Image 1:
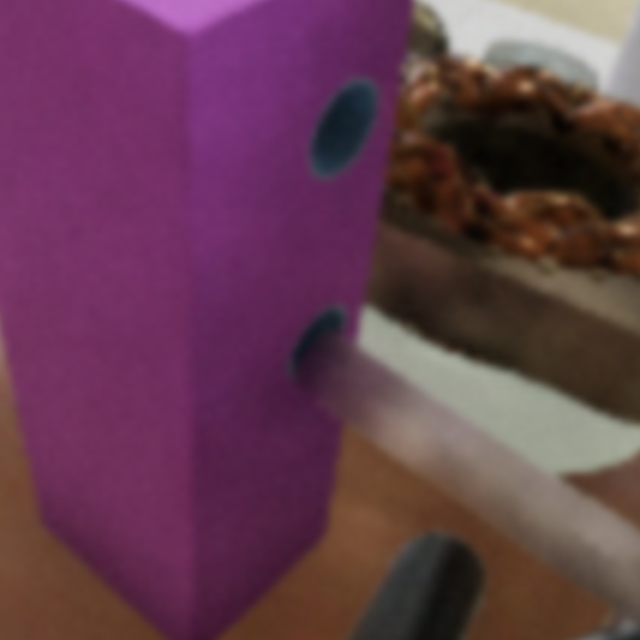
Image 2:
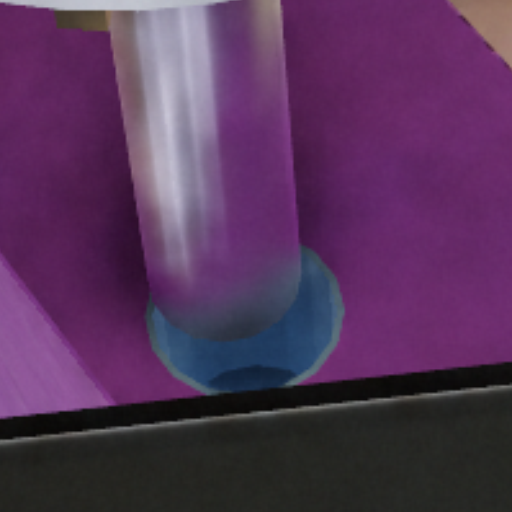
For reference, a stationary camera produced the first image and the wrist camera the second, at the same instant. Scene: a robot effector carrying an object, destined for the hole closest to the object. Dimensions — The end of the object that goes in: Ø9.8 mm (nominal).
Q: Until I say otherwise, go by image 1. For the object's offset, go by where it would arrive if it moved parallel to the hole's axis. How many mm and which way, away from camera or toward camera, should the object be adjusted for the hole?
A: 2.0 mm toward the camera.

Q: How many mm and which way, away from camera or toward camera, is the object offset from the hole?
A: 2.0 mm away from the camera.

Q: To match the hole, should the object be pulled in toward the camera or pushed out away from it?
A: Pulled in

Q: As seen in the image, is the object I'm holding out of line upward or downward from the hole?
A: downward
